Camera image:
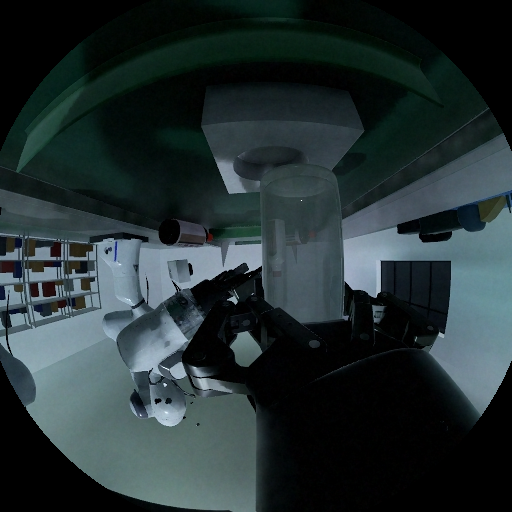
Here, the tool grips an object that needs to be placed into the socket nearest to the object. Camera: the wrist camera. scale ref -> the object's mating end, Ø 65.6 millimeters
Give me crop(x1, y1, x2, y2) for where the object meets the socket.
crop(150, 110, 400, 360)
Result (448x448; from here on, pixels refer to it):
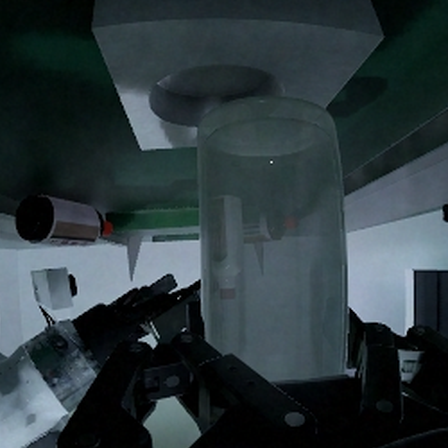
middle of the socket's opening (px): (216, 101)
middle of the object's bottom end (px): (264, 125)
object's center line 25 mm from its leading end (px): (268, 174)
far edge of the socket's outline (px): (223, 127)
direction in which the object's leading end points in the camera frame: [-0.03, -1.00, 0.02]
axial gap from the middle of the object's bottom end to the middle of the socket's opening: 14.6 mm
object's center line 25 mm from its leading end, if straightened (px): (269, 174)
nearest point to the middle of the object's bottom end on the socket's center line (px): (218, 127)
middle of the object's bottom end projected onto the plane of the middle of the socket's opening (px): (261, 98)
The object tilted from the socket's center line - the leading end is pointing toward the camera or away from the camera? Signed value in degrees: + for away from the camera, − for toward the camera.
0
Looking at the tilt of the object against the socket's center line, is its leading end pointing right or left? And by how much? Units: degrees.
1 degree right
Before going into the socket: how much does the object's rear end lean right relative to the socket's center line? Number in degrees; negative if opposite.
-1
